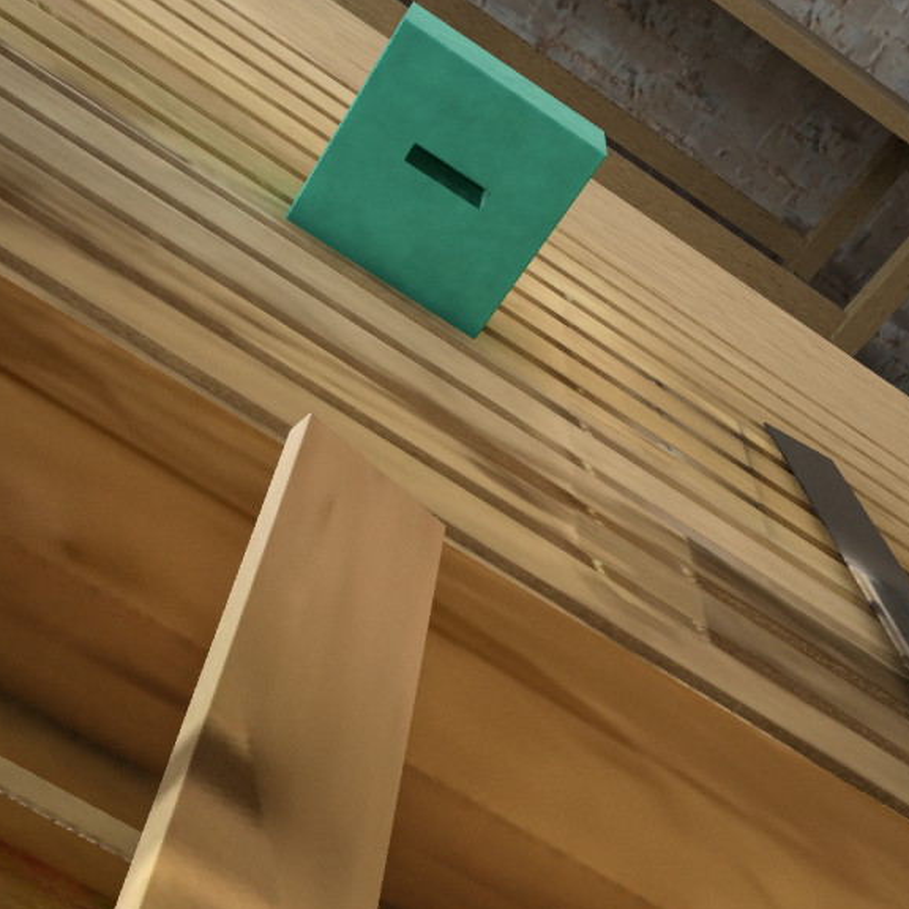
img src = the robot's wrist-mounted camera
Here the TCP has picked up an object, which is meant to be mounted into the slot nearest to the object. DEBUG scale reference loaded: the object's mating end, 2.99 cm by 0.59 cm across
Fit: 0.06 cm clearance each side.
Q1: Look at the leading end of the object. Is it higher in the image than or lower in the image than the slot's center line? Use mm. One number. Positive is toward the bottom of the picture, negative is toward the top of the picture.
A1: -19
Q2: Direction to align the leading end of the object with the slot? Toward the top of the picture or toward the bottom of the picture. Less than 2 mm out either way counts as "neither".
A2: down
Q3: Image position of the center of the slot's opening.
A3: [447, 176]
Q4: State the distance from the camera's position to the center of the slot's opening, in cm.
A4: 44.8 cm
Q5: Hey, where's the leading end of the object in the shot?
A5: [369, 478]
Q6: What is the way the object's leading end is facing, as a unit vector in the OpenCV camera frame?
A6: [0.15, -0.62, 0.77]
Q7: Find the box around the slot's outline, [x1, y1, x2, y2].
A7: [403, 142, 491, 210]
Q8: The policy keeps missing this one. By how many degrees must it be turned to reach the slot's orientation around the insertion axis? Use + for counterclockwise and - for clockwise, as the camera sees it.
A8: 11°
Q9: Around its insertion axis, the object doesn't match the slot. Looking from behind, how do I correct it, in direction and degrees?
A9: Counter-clockwise by 11°
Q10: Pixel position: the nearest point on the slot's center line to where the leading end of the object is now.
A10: [339, 572]
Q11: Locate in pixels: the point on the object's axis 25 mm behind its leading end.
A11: [342, 580]
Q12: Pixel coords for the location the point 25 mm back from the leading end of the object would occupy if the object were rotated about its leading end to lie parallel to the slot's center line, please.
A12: [347, 559]
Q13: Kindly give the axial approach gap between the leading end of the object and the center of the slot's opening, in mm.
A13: 251 mm
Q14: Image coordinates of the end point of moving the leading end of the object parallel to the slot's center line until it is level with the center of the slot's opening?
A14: [464, 121]
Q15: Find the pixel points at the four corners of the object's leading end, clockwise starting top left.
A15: [288, 432], [310, 411], [447, 522], [424, 540]
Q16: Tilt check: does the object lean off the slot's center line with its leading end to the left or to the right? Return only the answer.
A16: right
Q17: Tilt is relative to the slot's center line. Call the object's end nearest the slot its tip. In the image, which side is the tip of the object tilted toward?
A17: Right
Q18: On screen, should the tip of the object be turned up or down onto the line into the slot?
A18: down
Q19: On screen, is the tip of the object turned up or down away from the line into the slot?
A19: up
